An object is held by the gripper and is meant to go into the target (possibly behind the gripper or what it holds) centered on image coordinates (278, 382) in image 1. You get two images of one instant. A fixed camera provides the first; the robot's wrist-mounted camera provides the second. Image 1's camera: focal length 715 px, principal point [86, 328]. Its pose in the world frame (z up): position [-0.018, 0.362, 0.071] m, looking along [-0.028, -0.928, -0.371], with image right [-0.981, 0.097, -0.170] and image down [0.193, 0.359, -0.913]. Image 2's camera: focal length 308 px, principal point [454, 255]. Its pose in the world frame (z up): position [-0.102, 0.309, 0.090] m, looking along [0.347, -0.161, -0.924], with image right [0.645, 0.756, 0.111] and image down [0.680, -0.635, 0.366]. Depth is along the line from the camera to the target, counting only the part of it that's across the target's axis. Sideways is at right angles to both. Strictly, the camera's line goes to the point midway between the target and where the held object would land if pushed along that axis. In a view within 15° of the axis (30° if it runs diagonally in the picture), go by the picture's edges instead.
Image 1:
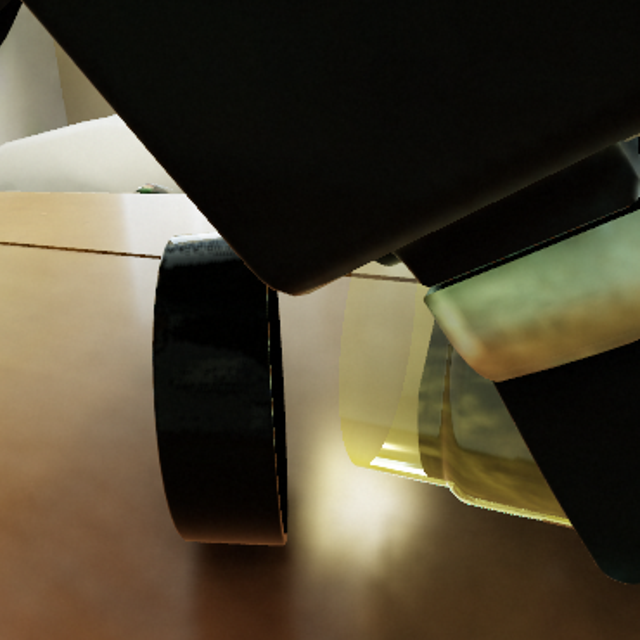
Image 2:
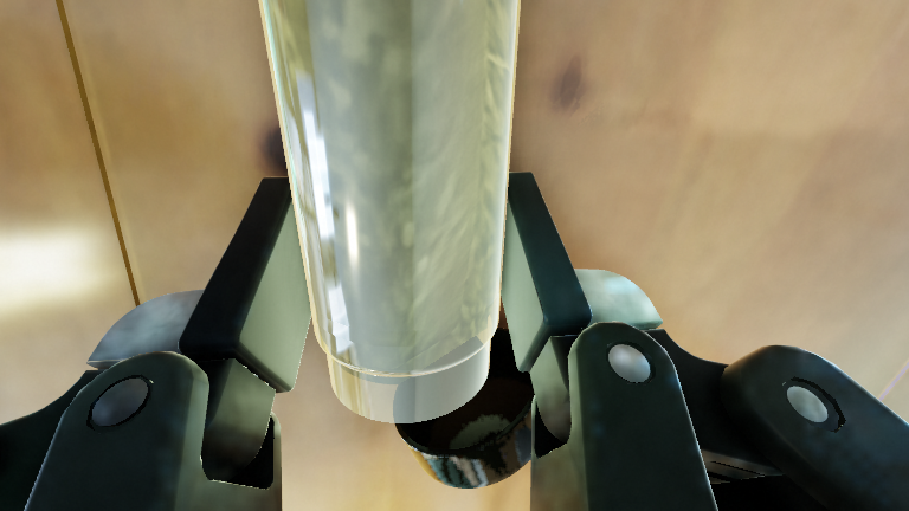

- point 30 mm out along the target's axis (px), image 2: [423, 291]
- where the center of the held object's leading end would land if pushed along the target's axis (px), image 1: [278, 336]

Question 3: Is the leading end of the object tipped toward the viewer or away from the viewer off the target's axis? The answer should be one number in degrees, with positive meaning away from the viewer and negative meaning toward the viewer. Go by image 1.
19

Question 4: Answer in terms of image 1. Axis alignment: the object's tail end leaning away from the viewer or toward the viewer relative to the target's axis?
toward
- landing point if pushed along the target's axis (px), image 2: [433, 396]
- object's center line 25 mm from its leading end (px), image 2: [408, 269]
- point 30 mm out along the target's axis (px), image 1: [519, 375]
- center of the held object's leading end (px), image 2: [412, 357]
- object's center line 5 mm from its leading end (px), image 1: [420, 335]

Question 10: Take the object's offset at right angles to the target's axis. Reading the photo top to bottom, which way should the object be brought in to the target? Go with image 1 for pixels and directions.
Toward the bottom

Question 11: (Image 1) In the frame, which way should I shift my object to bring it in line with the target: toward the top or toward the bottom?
bottom
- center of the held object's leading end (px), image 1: [382, 331]
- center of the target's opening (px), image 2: [463, 377]

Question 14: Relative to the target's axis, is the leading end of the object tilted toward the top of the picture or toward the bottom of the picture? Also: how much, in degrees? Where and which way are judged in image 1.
10° up

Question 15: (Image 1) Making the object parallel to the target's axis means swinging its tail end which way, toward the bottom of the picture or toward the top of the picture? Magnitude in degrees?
10° up

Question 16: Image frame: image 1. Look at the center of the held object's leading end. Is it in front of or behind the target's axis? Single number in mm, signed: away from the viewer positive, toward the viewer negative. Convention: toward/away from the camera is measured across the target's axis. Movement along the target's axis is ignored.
7.1
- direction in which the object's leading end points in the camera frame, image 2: [-0.01, 0.94, 0.35]

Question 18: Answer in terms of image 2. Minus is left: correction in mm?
9.8 mm

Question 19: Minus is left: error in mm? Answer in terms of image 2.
-9.8 mm
